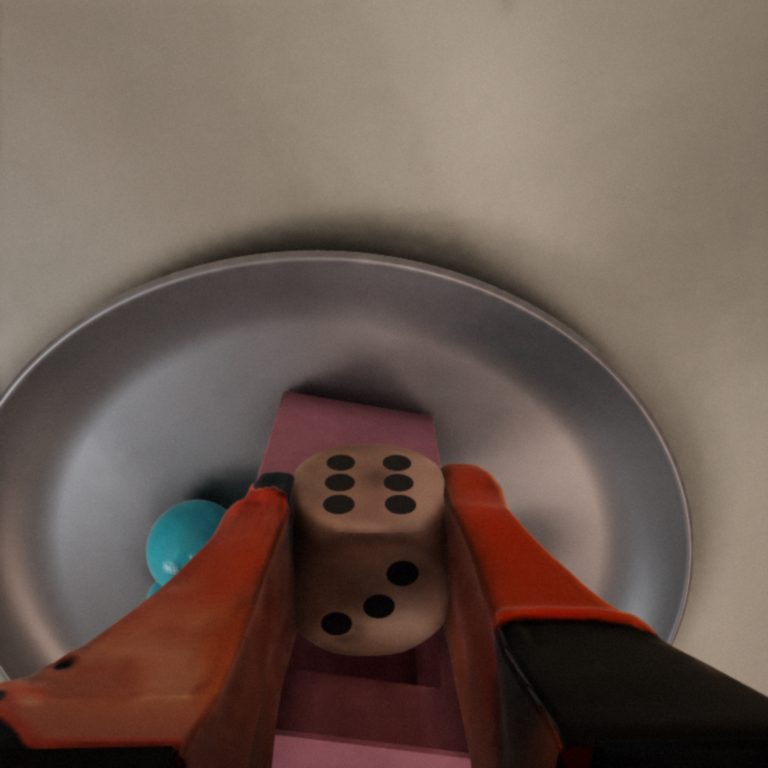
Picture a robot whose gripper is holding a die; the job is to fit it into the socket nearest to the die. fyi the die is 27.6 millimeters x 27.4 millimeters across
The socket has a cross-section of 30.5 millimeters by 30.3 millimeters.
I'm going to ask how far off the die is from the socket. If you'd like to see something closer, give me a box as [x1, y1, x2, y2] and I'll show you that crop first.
[200, 388, 580, 768]
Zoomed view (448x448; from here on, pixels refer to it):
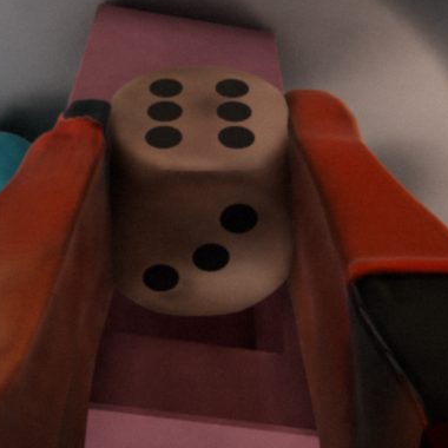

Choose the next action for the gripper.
Swing the die's back end 9° to the right and 4° away from the viewer, pivoting on its leading end. Then guide it straight in.

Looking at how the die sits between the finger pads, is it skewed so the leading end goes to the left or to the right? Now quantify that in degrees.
1° left

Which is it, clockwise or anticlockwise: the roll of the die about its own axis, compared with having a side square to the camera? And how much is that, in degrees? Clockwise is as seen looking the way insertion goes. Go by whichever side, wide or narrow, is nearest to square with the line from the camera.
1° anticlockwise

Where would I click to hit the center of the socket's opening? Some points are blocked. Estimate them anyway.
(190, 267)

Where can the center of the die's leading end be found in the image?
(196, 251)

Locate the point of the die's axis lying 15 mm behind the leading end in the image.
(198, 181)

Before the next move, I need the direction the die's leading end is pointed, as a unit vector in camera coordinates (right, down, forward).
[-0.03, 0.89, 0.45]

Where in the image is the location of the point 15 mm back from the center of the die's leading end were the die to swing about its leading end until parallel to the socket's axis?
(213, 180)

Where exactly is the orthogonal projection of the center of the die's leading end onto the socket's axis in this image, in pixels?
(195, 250)

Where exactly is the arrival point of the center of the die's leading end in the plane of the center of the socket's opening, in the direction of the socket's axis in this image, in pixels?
(192, 269)
